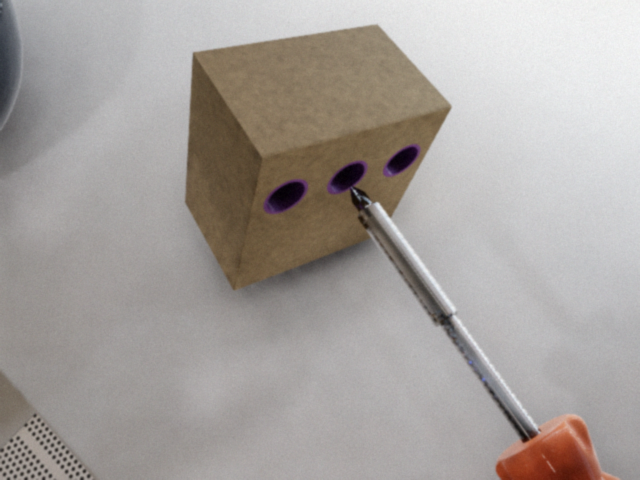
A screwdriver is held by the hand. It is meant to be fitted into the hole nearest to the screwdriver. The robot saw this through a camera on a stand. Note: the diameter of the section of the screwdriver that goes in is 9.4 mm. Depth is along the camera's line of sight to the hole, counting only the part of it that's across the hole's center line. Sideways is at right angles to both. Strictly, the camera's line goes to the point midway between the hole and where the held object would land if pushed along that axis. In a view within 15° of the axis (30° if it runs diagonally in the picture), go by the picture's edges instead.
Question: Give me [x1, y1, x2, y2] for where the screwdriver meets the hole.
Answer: [290, 150, 410, 270]
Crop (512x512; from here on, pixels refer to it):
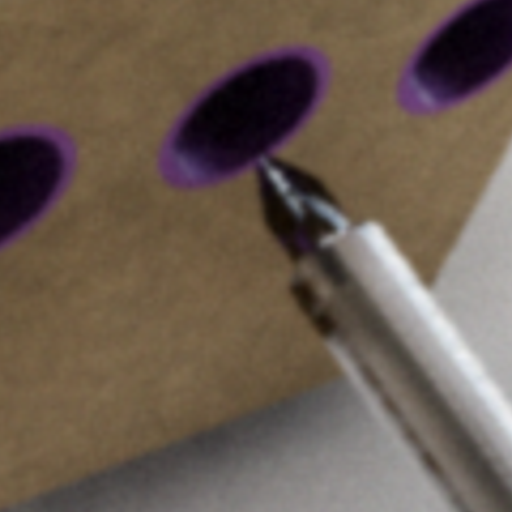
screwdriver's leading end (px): (261, 158)
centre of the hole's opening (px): (245, 118)
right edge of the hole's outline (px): (315, 66)
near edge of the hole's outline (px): (220, 85)
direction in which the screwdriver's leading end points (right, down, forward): [-0.52, -0.78, 0.34]
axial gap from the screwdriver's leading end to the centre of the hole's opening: 2.8 mm
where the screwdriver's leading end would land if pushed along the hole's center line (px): (244, 135)

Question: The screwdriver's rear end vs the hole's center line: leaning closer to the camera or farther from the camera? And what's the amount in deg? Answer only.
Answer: farther, 4°

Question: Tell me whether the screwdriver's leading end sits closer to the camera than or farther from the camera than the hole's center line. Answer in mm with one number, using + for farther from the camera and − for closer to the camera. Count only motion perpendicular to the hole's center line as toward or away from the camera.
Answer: +2.3

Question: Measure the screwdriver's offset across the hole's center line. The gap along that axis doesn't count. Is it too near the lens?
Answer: No
